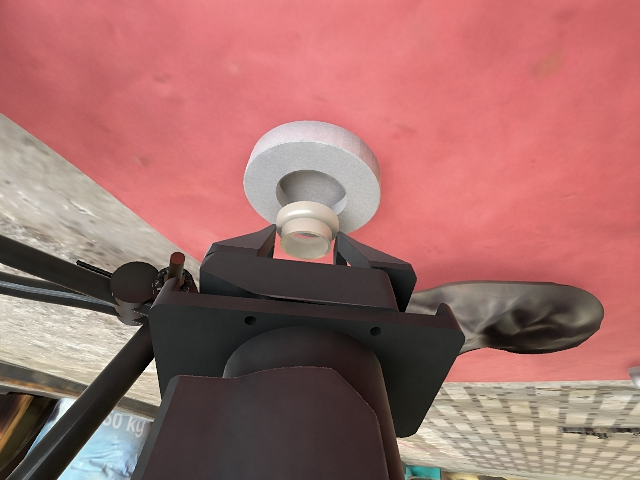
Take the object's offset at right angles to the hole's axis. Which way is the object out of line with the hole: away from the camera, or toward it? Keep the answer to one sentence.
It is out of line away from the camera.

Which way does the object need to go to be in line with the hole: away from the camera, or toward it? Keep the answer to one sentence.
It needs to go toward the camera.

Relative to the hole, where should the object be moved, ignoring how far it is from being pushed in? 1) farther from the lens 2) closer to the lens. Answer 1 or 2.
2

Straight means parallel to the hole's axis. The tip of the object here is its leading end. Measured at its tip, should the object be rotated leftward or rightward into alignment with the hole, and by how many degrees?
Rightward, 4.2°

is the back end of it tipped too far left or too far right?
right

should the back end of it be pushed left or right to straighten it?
left
